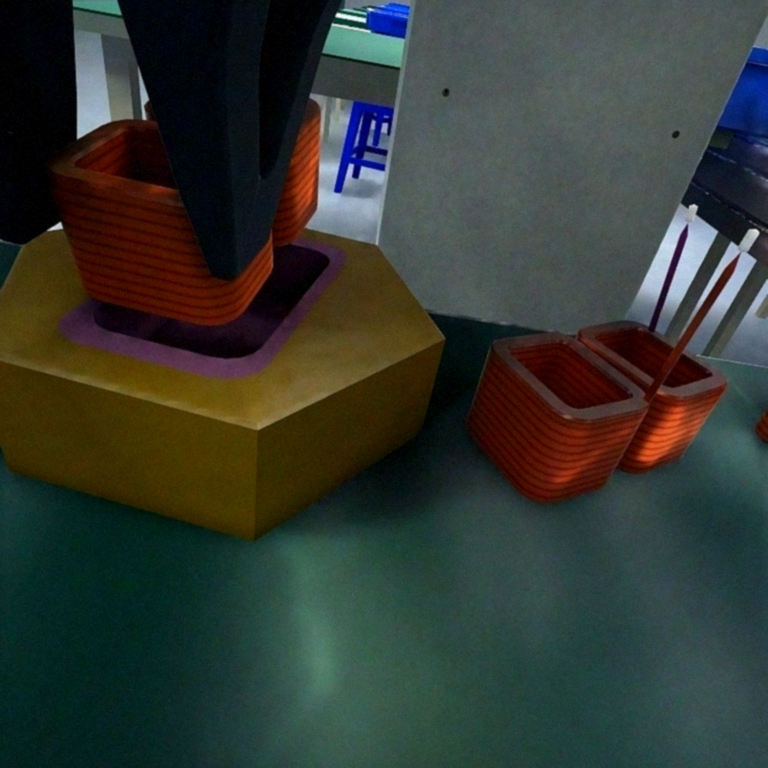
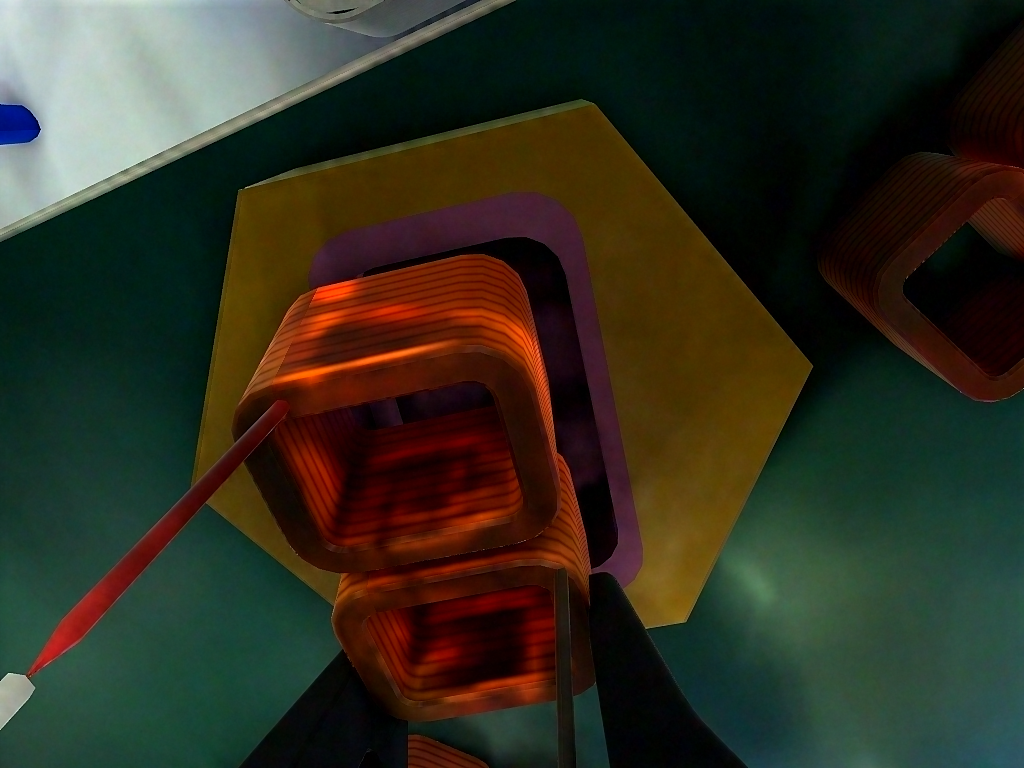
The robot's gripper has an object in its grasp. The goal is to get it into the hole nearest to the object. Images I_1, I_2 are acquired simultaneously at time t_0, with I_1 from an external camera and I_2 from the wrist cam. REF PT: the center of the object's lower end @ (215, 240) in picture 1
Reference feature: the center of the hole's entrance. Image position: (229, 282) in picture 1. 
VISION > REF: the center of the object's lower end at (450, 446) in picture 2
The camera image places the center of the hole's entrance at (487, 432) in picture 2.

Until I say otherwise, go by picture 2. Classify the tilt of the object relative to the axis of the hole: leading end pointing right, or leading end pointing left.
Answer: Left
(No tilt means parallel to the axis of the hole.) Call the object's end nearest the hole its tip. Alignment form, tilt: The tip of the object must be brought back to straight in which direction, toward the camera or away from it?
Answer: The tip must be brought back 9.2° away from the camera.
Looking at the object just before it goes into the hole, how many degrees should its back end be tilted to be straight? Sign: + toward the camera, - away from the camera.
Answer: +9.2°
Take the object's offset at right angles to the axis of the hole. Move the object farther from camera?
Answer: Yes
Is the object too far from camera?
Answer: No
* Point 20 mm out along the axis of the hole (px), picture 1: (228, 185)
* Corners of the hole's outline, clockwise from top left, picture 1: (74, 321), (218, 226), (336, 255), (246, 366)
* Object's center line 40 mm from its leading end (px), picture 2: (426, 715)
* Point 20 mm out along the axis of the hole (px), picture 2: (479, 506)
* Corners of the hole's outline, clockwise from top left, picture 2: (327, 278), (555, 226), (625, 565), (433, 599)
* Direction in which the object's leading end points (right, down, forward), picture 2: [-0.02, -0.53, 0.85]
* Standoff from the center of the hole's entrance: 7.4 mm
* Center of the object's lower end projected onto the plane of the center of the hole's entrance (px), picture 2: (455, 422)
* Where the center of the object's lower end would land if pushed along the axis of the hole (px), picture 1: (216, 273)
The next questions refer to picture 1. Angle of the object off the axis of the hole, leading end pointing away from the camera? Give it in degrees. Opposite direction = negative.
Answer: 8.9
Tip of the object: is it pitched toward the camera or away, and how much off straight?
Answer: Away, 8.9°
